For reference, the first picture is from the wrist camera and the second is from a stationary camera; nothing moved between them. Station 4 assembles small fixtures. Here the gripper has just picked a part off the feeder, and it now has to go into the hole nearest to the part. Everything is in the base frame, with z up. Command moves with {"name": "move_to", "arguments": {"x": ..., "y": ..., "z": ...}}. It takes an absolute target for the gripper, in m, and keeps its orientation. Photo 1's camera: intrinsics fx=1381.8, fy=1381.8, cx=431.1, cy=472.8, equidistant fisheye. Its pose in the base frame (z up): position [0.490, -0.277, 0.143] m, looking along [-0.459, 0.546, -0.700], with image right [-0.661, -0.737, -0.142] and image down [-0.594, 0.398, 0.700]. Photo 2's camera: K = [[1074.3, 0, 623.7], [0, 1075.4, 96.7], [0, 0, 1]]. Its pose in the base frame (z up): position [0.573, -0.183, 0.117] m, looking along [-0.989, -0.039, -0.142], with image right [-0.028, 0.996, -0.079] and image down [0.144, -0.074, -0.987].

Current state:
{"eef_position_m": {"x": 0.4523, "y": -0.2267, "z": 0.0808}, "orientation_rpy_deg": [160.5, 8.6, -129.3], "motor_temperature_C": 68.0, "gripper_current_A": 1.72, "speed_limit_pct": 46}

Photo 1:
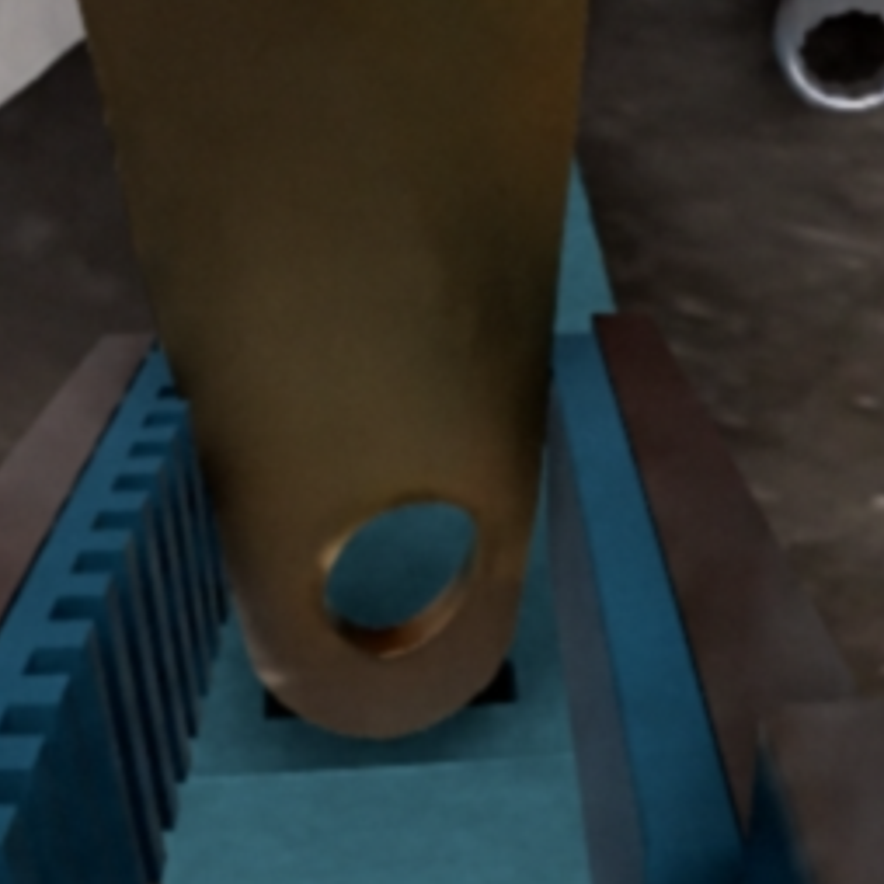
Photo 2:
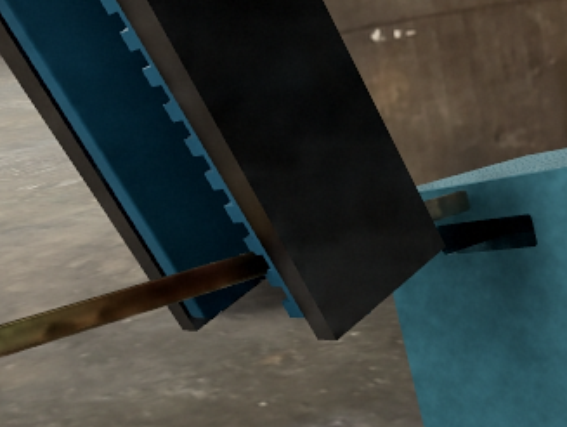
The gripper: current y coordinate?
-0.2267 m

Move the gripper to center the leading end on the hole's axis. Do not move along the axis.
{"name": "move_to", "arguments": {"x": 0.4530, "y": -0.2258, "z": 0.0756}}
